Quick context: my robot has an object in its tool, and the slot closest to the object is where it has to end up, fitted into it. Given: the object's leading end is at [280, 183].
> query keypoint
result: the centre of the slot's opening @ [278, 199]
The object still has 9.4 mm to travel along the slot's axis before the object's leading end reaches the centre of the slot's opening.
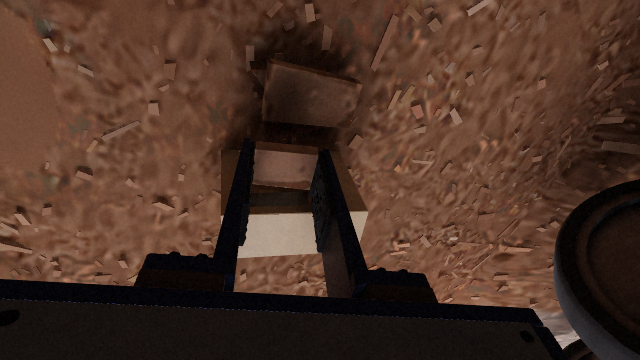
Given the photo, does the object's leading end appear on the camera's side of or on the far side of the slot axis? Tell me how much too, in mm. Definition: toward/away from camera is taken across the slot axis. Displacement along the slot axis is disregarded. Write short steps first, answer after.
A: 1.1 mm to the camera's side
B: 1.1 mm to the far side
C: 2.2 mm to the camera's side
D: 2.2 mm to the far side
Leading end at [280, 183], slot at [278, 199]
Gap along the axis ≈ 9.4 mm
Pushed straight in, it lands at [279, 196]
Its miss has a component of 2.4 px away from the camera
Scale that way ≈ 1.09 px/mm
Offset = 2.4 / 1.09 = 2.2 mm
Answer: D
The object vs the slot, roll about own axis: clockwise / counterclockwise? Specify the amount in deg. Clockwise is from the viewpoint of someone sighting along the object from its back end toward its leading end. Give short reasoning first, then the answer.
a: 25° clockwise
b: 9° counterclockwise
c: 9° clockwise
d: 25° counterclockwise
Across its leading end, its midline runs from [250, 181] to [309, 185]
Matched to the slot, that would run from [250, 183] to [309, 183]
So it's rolled about 9° clockwise
Answer: c
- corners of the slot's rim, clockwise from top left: [244, 193], [309, 192], [313, 205], [245, 206]
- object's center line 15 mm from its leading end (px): [283, 161]
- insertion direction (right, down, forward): [-0.15, 0.81, 0.57]
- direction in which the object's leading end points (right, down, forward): [-0.15, 0.79, 0.60]
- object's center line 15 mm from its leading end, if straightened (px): [283, 160]
